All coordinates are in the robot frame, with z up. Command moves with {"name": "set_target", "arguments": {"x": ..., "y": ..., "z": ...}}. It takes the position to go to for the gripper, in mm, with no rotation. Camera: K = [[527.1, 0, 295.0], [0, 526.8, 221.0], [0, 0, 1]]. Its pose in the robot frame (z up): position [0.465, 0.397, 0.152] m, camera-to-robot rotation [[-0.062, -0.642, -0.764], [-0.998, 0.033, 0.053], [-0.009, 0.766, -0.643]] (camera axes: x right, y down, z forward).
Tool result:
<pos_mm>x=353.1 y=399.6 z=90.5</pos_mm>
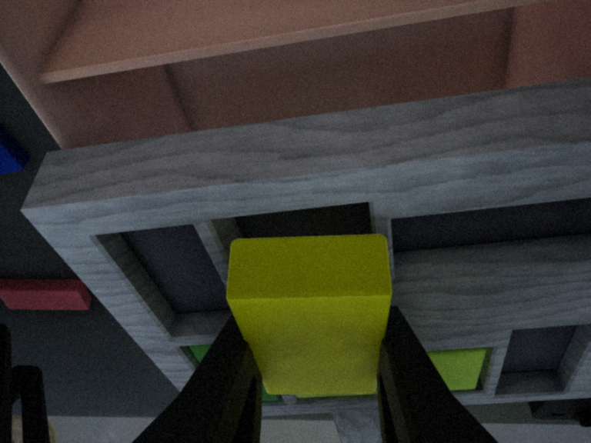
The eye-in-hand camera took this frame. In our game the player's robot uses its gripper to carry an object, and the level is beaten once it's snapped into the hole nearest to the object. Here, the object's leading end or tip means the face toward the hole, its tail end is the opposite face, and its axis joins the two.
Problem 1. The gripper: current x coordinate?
353.1 mm
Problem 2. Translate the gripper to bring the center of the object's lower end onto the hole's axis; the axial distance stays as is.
{"name": "set_target", "arguments": {"x": 350.1, "y": 400.4, "z": 90.5}}
